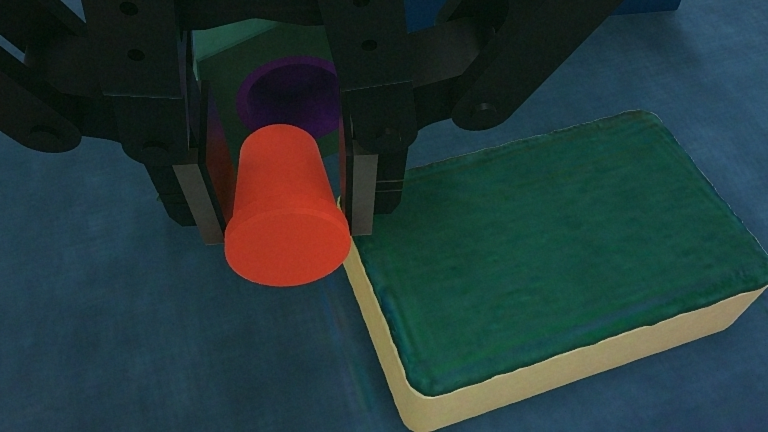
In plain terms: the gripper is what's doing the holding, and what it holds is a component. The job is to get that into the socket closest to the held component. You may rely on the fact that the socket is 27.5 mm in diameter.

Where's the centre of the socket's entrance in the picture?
[296, 102]

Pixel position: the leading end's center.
[279, 151]

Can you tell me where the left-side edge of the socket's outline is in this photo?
[246, 108]

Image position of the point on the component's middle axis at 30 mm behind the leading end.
[287, 238]

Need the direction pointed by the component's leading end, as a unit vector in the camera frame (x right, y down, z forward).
[-0.17, -0.75, 0.64]

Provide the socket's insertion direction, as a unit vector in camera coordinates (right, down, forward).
[-0.19, -0.80, 0.57]

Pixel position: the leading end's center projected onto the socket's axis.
[303, 142]

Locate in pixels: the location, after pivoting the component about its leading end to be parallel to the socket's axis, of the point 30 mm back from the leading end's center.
[292, 244]

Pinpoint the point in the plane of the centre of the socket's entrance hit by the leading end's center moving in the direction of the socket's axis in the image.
[273, 110]

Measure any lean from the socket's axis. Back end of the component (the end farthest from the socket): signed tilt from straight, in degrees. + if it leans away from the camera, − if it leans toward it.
-5°

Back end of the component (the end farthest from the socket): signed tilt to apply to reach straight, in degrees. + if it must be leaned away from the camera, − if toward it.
5°

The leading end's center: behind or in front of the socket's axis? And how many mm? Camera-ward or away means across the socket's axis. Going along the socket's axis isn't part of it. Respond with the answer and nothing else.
behind, 2.1 mm

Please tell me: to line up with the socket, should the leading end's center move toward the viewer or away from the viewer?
toward

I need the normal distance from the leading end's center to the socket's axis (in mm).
6.9 mm
